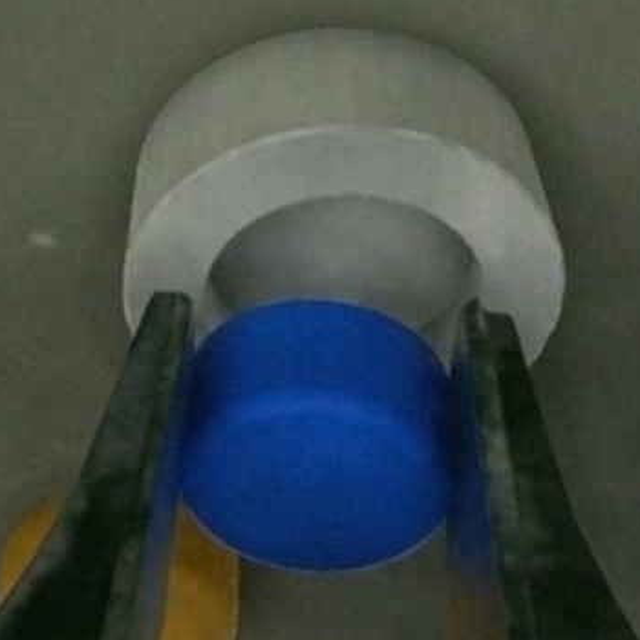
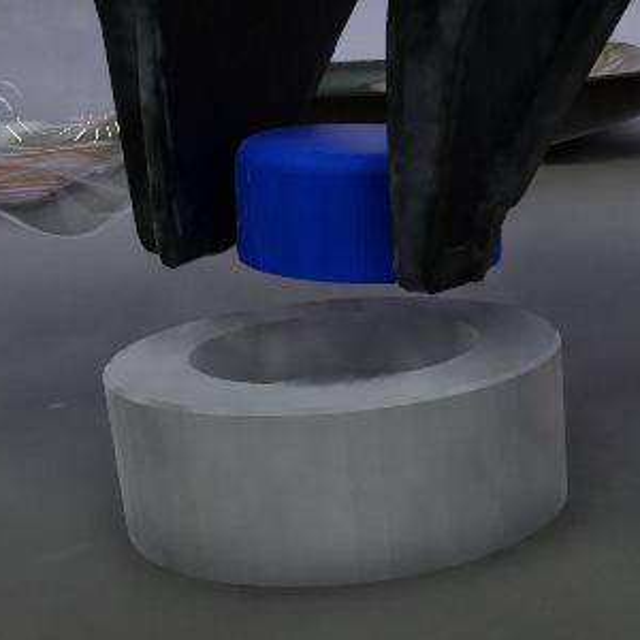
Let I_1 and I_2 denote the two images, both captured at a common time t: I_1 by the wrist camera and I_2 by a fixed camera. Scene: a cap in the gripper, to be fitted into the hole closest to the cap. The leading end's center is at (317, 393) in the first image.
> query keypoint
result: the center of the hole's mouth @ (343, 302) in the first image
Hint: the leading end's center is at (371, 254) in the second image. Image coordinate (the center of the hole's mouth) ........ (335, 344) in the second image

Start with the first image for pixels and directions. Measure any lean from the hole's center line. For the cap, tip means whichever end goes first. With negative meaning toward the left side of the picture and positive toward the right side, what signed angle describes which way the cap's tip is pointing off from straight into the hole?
+4°

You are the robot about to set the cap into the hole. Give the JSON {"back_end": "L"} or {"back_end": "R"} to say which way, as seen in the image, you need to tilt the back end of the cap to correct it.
{"back_end": "R"}

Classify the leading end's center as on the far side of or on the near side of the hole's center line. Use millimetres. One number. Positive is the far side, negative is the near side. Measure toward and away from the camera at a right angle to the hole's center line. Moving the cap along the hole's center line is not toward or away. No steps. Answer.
4

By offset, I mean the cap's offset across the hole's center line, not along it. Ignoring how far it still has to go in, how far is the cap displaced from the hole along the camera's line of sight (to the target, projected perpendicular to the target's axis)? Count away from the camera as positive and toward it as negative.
+4 mm

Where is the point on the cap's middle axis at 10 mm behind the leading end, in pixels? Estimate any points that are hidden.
(314, 468)

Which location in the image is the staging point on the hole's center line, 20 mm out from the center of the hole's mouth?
(355, 441)

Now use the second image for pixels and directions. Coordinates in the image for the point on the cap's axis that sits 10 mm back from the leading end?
(369, 169)

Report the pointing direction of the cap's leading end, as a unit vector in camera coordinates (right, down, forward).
[-0.03, 0.93, 0.37]

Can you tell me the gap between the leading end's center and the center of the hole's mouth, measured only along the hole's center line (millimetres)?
10

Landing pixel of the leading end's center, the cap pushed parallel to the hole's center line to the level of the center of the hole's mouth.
(378, 339)

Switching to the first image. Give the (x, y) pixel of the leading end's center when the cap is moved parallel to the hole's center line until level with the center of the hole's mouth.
(313, 325)
